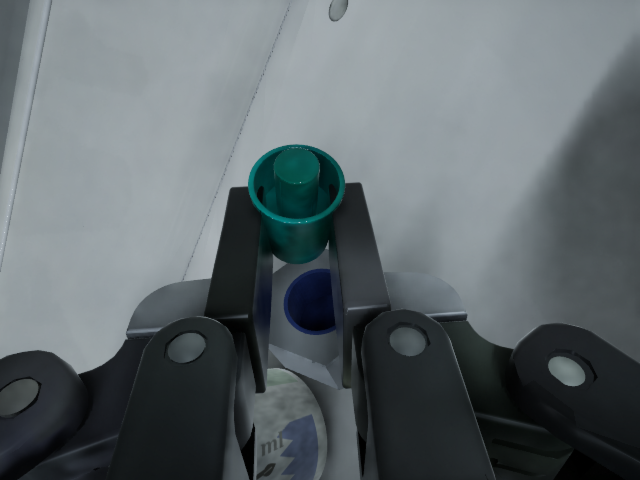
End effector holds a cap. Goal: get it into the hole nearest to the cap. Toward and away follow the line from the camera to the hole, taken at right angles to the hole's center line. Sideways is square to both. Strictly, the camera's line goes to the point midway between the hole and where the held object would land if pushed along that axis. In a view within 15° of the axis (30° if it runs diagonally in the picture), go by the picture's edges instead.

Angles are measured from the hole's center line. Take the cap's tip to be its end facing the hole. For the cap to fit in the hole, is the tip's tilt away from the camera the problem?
Yes
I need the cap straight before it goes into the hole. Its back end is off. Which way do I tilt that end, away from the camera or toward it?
Away from the camera.
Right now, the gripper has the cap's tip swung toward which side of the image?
Left
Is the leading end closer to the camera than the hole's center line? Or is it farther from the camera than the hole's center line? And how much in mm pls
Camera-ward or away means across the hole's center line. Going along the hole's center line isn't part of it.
Farther, 3.3 mm
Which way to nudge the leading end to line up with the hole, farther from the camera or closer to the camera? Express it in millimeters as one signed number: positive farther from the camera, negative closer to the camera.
-3.3
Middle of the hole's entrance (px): (318, 300)
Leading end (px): (297, 236)
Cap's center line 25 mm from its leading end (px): (296, 174)
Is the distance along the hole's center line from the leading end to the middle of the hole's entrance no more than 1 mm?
No
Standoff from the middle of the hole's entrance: 29.1 mm
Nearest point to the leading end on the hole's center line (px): (295, 249)
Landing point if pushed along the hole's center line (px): (319, 288)
